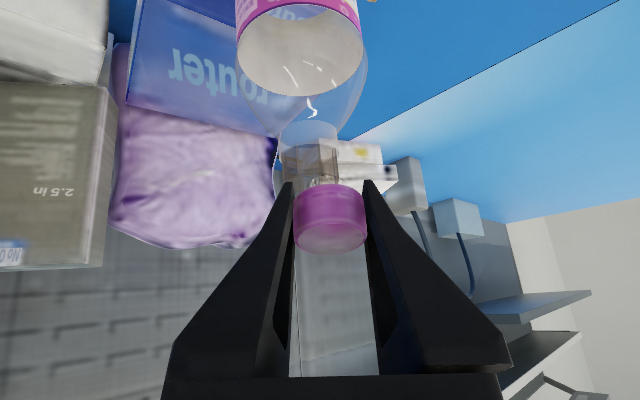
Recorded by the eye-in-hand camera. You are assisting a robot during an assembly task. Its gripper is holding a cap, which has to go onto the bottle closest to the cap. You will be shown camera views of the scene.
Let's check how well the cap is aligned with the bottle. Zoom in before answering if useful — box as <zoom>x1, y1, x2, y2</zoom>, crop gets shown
<zoom>260, 130, 390, 260</zoom>
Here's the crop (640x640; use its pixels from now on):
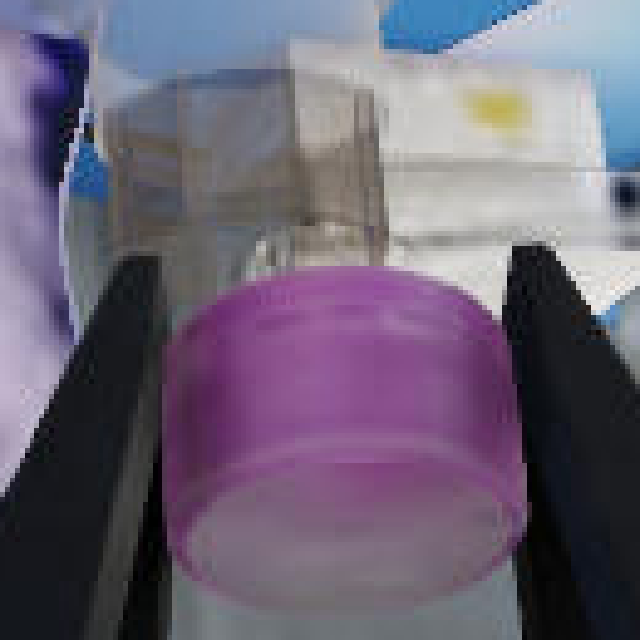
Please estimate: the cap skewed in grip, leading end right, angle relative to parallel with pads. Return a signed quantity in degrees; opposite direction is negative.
-2
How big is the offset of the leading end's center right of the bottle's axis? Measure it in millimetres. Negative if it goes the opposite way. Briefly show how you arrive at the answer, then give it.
Leading end at [335, 369], bottle at [253, 261]
Gap along the axis ≈ 9.4 mm
Pushed straight on, it lands at [325, 267]
Its miss has a component of 70.8 px right
Scale that way ≈ 11.52 px/mm
Offset = 70.8 / 11.52 = 6.1 mm
Answer: 6.1
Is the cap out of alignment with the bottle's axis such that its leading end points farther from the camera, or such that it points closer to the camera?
farther
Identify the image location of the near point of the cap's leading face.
[330, 261]
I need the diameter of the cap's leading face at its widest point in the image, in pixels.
351 px
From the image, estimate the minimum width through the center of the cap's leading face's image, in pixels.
198 px
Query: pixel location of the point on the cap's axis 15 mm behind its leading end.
[346, 522]
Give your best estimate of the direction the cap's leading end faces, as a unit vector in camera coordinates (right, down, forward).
[-0.05, -0.82, 0.58]
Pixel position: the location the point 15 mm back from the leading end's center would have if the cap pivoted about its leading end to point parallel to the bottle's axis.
[352, 542]
